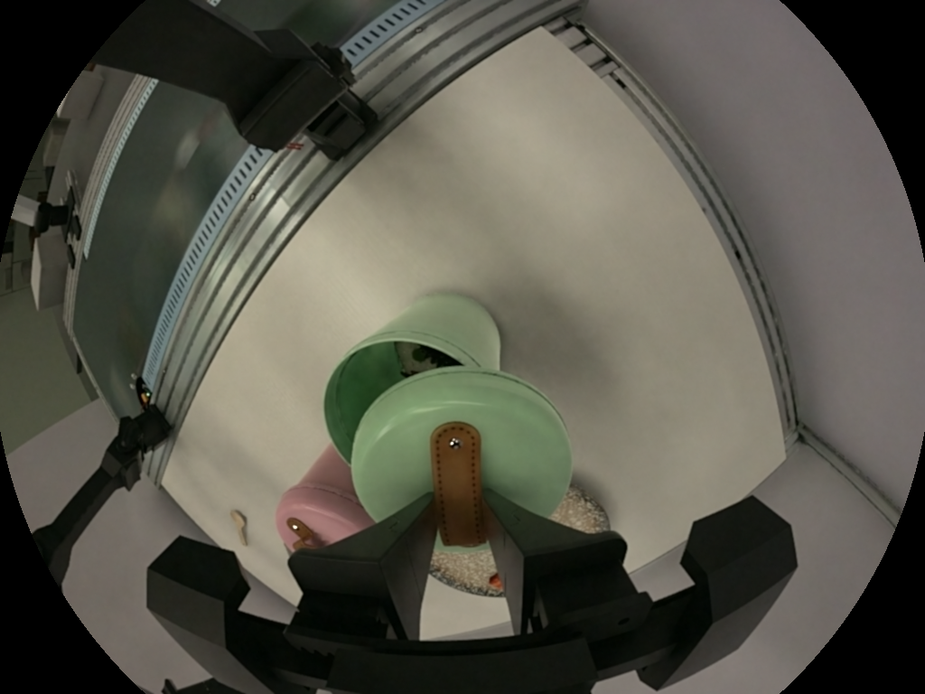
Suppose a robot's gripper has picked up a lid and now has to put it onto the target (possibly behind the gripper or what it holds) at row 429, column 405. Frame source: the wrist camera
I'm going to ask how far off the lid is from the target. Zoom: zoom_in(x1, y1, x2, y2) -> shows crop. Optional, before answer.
zoom_in(260, 240, 700, 680)
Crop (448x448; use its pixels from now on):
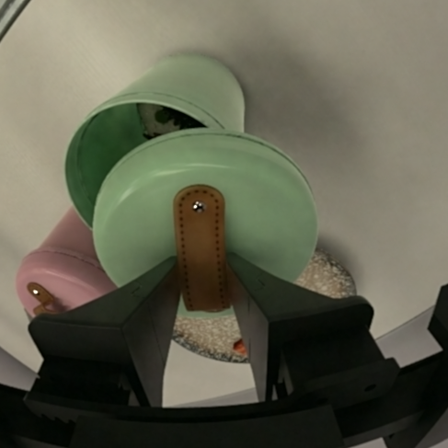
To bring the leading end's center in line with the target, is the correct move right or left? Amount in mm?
Left, 34.3 mm
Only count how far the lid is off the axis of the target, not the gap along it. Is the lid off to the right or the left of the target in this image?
The right
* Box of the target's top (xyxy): [62, 99, 244, 261]
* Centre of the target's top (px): (148, 192)
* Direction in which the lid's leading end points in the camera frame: [-0.03, -0.33, 0.94]
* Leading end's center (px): (205, 229)
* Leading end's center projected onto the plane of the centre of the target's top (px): (208, 213)
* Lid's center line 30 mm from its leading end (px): (208, 272)
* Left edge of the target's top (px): (62, 161)
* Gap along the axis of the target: 13.8 mm
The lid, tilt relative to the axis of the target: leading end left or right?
Left
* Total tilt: 8°
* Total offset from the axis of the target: 34.3 mm
